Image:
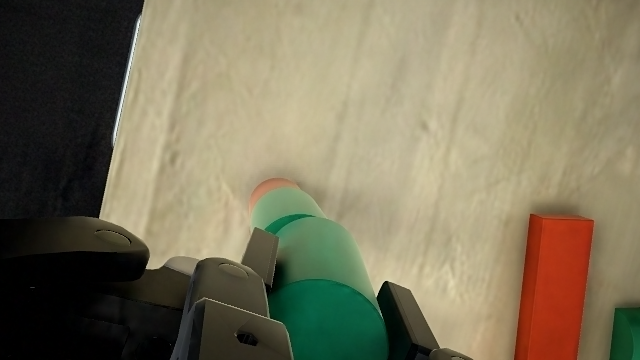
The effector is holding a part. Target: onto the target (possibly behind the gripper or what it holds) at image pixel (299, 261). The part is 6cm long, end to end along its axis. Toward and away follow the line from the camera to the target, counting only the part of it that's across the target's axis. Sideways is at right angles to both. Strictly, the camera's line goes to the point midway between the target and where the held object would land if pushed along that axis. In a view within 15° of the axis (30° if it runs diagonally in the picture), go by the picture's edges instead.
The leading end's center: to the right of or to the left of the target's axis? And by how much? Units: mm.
right, 3.7 mm
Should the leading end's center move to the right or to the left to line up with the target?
left
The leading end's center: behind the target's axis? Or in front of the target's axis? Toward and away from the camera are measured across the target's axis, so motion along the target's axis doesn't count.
behind
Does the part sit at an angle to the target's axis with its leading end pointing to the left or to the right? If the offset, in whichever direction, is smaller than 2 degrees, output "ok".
right
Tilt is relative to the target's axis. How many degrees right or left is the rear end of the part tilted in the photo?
6.1° left.
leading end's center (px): [313, 263]
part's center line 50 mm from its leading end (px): [315, 331]
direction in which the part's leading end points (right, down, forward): [-0.02, -0.14, 0.99]
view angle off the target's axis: 16.9 degrees
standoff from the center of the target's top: 1.8 mm
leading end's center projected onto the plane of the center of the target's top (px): [312, 262]
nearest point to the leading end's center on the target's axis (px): [300, 263]
